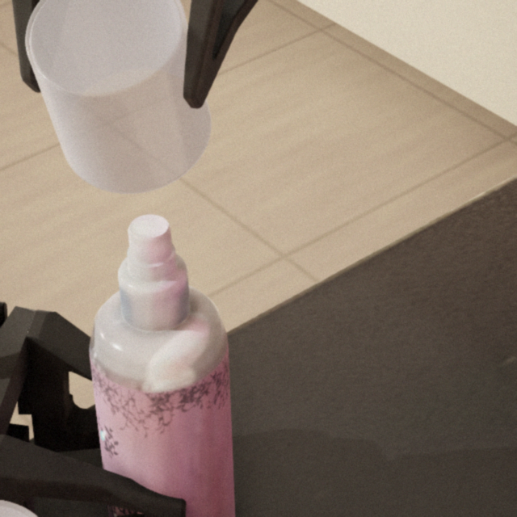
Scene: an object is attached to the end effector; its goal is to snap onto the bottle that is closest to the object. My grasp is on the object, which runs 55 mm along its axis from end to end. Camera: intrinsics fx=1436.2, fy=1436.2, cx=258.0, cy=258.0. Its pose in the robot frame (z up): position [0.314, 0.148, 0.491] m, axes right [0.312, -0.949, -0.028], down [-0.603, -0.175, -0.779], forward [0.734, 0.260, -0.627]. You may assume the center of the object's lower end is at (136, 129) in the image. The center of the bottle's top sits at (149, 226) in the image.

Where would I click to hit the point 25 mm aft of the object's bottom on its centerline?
(122, 86)

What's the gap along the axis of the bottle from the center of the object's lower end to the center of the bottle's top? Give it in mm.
38 mm

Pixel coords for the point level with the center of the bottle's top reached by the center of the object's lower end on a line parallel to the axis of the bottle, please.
(145, 220)

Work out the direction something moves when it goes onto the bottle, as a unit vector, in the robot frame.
[0.00, 0.00, -1.00]

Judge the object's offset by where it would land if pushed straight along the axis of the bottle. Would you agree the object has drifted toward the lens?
No

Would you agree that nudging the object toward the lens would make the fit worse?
No

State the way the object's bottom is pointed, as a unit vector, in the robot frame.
[0.39, 0.05, -0.92]

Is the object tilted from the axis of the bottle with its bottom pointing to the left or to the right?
Right

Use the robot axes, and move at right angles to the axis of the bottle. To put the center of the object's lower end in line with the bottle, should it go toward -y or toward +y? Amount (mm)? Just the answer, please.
3 mm -y

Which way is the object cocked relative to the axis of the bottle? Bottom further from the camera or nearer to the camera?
Further

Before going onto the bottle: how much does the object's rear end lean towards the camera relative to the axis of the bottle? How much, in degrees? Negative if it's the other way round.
22
